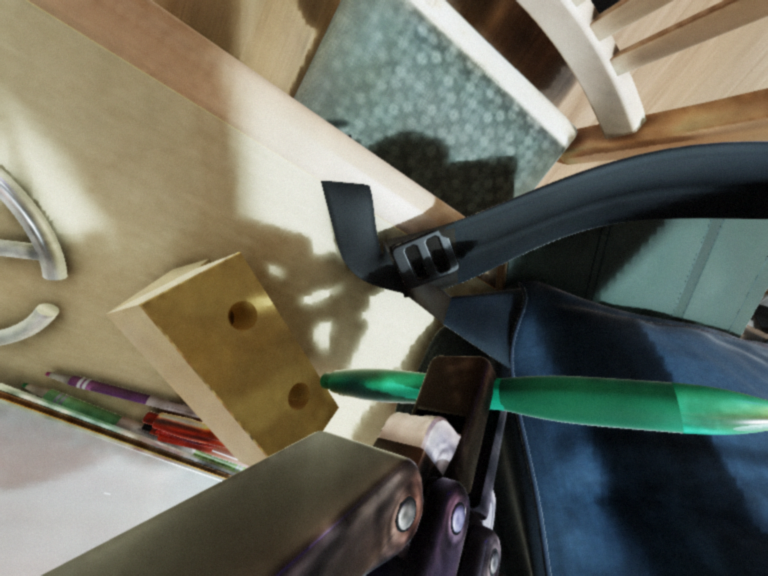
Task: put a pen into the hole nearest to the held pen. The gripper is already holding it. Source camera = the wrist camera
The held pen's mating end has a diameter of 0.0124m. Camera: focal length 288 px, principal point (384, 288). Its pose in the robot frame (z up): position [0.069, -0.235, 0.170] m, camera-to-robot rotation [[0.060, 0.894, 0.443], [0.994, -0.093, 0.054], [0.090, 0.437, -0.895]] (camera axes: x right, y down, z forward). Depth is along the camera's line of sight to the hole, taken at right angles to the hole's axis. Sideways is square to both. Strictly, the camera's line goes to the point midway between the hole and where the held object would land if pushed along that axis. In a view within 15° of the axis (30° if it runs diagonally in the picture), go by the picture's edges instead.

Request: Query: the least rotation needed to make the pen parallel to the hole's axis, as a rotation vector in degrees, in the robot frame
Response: [-2, 1, -3]
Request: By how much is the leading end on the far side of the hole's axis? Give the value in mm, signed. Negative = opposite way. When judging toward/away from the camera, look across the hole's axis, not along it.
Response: +2.5
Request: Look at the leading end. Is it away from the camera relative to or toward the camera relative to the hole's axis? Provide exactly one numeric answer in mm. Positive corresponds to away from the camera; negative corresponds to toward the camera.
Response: +2.5
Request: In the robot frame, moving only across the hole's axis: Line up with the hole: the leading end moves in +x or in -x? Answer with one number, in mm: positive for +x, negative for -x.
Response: +4.1
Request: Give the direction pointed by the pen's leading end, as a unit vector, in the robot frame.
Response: [0.36, -0.75, -0.55]
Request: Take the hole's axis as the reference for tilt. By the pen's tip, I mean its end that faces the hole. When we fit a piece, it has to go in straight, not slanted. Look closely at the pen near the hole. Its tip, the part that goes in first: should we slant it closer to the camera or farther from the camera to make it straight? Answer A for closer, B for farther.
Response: A
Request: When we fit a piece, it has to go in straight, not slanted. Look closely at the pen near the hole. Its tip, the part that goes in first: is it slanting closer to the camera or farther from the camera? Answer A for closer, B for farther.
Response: B
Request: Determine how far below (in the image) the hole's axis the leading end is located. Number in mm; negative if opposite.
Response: -8.6
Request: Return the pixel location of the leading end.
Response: (325, 380)
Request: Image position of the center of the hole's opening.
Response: (299, 396)
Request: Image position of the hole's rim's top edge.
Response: (302, 382)
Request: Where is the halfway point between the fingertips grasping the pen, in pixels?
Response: (473, 377)
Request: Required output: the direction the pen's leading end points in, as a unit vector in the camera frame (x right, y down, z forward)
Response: [-0.77, 0.15, 0.62]
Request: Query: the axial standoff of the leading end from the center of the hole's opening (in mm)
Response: 14.2 mm
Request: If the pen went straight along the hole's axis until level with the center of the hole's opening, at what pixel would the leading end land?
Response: (306, 379)
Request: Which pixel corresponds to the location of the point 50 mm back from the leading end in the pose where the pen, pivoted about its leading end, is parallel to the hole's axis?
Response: (411, 388)
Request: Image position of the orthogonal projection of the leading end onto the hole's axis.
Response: (318, 398)
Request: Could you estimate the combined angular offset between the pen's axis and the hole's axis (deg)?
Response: 3 deg
